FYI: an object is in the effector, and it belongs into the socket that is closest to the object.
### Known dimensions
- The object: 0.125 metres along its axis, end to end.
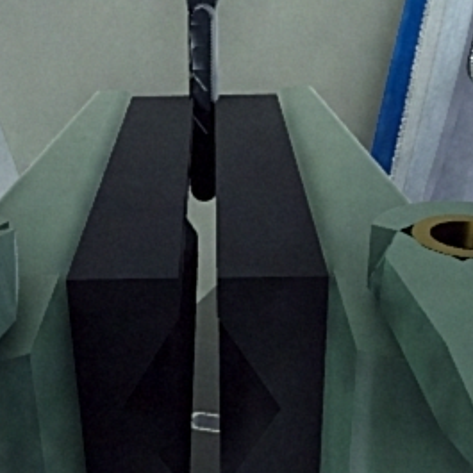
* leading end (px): [204, 201]
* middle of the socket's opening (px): [211, 422]
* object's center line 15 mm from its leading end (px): [203, 75]
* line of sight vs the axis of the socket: 54 deg
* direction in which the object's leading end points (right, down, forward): [0.01, 0.98, 0.18]
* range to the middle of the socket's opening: 11.9 cm
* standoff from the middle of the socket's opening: 34.4 mm
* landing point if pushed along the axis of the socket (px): [180, 431]

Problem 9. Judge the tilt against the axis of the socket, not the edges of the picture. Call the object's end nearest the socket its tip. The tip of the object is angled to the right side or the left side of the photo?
It is angled to the right side.

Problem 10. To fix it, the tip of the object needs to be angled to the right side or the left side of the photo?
It needs to be angled to the left side.

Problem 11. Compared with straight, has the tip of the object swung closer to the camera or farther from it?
closer

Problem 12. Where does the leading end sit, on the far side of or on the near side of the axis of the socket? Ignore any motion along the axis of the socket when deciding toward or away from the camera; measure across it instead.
near side

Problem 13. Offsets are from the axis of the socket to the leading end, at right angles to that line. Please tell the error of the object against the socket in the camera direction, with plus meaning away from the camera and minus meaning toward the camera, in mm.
-2.9 mm

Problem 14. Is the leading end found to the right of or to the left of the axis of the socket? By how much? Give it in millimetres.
4.2 mm left

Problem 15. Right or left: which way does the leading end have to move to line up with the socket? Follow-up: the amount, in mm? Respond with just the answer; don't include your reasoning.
4.2 mm right
